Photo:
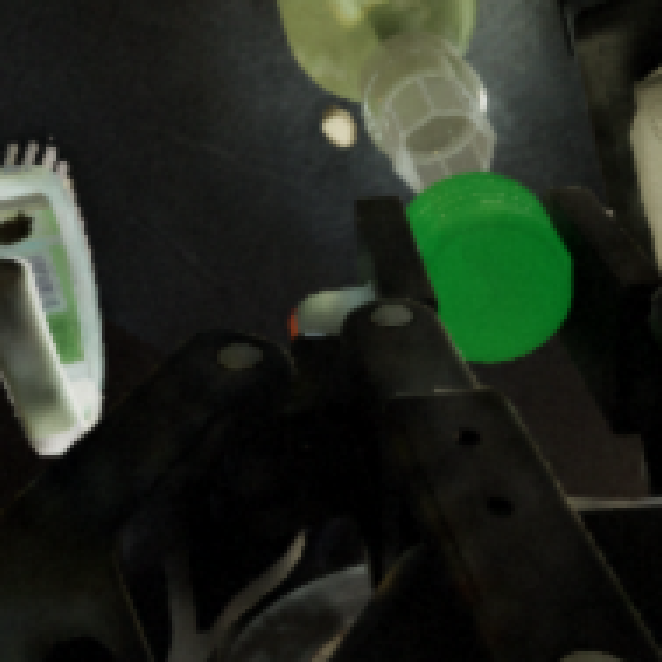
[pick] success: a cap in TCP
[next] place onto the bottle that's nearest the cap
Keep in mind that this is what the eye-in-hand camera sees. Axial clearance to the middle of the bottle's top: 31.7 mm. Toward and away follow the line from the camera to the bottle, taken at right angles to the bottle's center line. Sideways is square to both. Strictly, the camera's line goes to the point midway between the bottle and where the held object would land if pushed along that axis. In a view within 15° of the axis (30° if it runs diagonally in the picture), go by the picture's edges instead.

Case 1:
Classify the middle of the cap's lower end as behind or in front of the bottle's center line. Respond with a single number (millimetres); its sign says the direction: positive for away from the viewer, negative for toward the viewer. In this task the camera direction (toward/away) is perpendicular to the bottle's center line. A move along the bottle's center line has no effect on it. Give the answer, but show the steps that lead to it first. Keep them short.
Leading end at (470, 240), bottle at (445, 153)
Gap along the axis ≈ 31.7 mm
Pushed straight on, it lands at (426, 140)
Its miss has a component of 18.7 px toward the viewer
Scale that way ≈ 4.37 px/mm
Offset = 18.7 / 4.37 = 4.3 mm
=> -4.3
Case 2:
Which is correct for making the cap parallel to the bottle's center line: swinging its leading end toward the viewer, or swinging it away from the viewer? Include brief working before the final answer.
If it were straight, the cap would be seen about 40° from end-on
It's seen about 27° from end-on
Its back end leans 40 - 27 = 13° toward the viewer, so its leading end points away from the viewer
=> Toward
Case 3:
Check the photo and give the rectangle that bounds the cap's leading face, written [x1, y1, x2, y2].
[393, 168, 547, 308]
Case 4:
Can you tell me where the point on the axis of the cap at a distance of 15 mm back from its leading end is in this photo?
(489, 283)
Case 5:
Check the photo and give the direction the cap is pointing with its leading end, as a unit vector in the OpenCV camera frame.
[-0.01, -0.31, 0.95]
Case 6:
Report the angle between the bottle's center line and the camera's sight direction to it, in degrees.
35 deg
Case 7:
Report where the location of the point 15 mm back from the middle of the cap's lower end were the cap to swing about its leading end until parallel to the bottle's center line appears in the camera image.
(496, 299)
